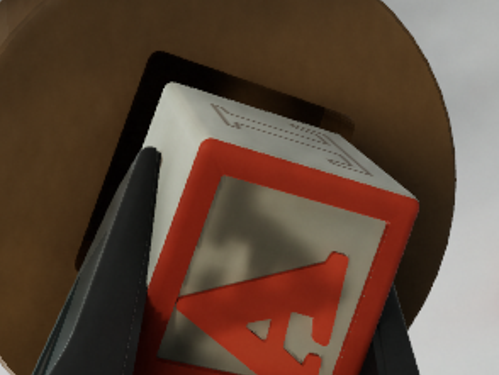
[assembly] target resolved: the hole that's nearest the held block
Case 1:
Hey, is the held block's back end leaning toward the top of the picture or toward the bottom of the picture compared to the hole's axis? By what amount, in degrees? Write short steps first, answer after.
Leading end at [223, 199]
30 mm back along its center line: [277, 287]
If it were straight, that would be at [263, 262]
The difference has a component of 26.2 px toward the bottom of the picture
At about 8.42 px/mm, that's 26.2 / 8.42 = 3.1 mm
Its back end leans asin(3.1 / 30) = 6° that way, so its leading end points toward the top of the picture
Final answer: Down, 6°
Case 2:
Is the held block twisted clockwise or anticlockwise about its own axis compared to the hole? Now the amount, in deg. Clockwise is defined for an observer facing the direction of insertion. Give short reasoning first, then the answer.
Across its leading end, its midline runs from [189, 292] to [257, 106]
Matched to the hole, that would run from [189, 292] to [258, 106]
So it's rolled about 0°
Final answer: 0°
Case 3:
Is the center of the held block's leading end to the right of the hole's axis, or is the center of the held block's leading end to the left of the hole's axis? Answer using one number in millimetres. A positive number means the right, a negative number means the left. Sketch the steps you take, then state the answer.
Leading end at [223, 199], hole at [220, 191]
Gap along the axis ≈ 4.8 mm
Pushed straight in, it lands at [219, 191]
Its miss has a component of 1.5 px to the left
Scale that way ≈ 6.22 px/mm
Offset = 1.5 / 6.22 = 0.2 mm
Final answer: -0.2
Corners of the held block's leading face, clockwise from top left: [165, 78], [342, 133], [277, 312], [95, 270]
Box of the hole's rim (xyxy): [70, 47, 358, 330]
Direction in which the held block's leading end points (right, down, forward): [-0.29, -0.10, 0.95]
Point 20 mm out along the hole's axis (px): [243, 227]
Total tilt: 7°
